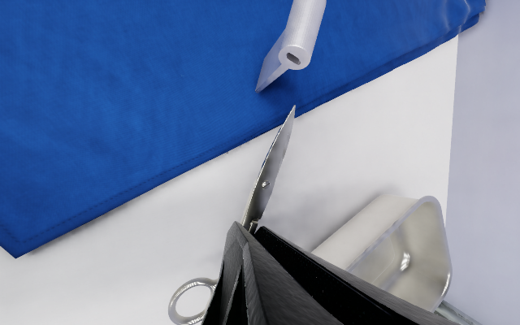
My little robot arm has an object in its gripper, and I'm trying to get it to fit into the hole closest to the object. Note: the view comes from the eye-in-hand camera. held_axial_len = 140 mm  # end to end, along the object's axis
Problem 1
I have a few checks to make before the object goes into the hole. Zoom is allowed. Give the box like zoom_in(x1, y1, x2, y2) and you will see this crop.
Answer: zoom_in(220, 30, 370, 180)
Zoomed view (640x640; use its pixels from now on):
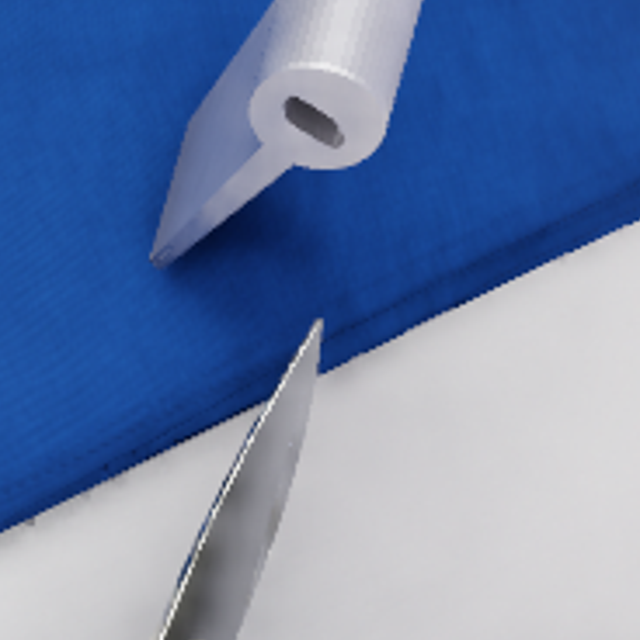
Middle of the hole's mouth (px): (314, 123)
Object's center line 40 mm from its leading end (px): (209, 606)
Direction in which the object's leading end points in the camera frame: [0.35, -0.93, -0.07]
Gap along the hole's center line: 23.7 mm
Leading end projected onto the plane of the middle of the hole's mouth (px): (369, 145)
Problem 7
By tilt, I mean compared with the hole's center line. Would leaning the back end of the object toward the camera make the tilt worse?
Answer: No
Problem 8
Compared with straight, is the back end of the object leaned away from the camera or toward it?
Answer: Away from the camera
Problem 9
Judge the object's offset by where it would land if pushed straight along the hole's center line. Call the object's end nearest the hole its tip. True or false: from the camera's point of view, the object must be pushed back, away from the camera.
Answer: False
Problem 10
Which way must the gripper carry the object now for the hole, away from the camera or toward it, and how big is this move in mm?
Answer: Toward the camera, 1.7 mm.
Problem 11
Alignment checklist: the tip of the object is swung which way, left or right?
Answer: right
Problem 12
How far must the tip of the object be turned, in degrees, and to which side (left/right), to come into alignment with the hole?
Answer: 5 degrees, left
